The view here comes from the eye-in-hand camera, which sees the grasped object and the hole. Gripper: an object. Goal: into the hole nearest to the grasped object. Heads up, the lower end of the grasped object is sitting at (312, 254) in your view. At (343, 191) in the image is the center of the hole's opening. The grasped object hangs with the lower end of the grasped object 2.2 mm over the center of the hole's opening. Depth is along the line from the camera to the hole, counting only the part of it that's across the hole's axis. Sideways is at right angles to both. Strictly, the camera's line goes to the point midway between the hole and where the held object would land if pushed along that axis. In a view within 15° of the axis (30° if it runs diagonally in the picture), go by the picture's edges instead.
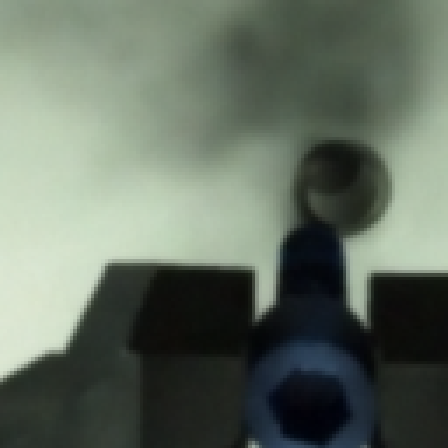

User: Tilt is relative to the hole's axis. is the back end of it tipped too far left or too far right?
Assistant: left
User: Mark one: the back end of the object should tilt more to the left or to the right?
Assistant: right
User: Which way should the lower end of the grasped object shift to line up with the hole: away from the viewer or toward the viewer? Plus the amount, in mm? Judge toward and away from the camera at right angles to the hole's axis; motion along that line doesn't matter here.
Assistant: 4.7 mm toward
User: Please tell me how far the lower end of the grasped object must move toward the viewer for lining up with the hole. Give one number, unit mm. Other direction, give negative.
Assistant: 4.7
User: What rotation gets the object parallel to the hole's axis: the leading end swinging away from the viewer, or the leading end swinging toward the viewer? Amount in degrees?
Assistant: 3 deg toward
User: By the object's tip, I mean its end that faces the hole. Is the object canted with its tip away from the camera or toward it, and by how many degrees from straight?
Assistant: Tip away from the camera, 3°
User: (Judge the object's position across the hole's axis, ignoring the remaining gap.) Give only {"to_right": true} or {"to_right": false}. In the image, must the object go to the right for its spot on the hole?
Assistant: {"to_right": true}
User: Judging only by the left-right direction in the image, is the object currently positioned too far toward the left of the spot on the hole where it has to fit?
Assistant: Yes
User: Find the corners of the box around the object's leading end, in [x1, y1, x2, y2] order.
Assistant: [279, 221, 345, 286]
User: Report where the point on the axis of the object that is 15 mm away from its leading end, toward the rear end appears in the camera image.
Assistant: (310, 323)
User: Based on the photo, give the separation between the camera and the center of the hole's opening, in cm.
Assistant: 11.4 cm
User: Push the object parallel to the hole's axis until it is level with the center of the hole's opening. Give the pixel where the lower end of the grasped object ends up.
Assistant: (309, 245)
